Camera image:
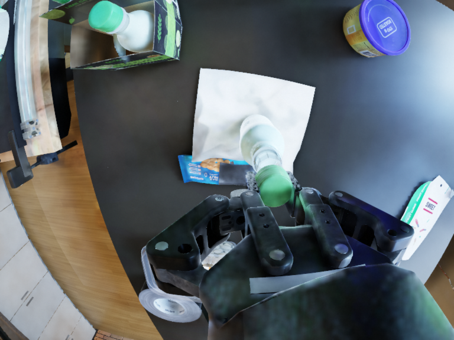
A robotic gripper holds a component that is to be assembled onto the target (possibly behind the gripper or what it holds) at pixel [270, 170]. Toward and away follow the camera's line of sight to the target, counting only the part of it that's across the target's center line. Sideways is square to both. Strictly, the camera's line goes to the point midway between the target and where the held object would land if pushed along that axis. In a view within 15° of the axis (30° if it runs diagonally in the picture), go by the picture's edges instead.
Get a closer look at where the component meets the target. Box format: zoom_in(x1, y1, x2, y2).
zoom_in(230, 140, 330, 240)
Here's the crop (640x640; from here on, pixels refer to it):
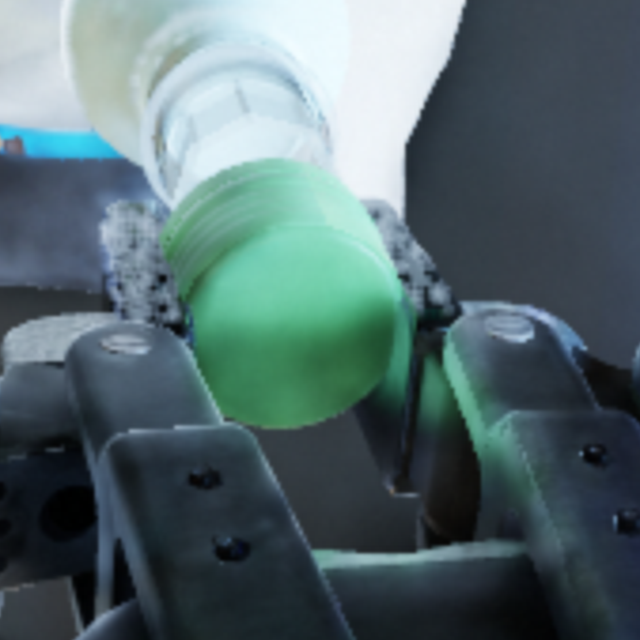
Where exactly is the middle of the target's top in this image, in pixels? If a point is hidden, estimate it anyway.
[258, 195]
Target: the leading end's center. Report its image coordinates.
[265, 260]
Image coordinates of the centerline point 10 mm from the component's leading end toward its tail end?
[281, 301]
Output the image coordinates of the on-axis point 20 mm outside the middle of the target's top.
[280, 266]
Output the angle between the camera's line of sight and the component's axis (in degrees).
29
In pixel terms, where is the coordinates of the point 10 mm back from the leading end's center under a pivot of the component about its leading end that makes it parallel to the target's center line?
[276, 298]
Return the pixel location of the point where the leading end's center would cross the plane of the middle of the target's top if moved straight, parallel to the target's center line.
[259, 238]
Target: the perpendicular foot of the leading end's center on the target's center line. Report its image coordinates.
[264, 215]
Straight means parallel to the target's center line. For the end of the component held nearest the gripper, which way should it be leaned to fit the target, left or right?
left
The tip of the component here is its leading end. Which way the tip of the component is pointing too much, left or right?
It points too much to the left.
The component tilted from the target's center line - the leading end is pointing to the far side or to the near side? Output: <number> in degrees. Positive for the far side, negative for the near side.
-3
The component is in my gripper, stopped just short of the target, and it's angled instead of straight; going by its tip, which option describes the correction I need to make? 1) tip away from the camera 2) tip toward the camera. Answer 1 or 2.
1
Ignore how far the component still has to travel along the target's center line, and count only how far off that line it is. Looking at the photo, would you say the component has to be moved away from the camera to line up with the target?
No
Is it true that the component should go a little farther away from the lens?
No
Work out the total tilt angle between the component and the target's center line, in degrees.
4
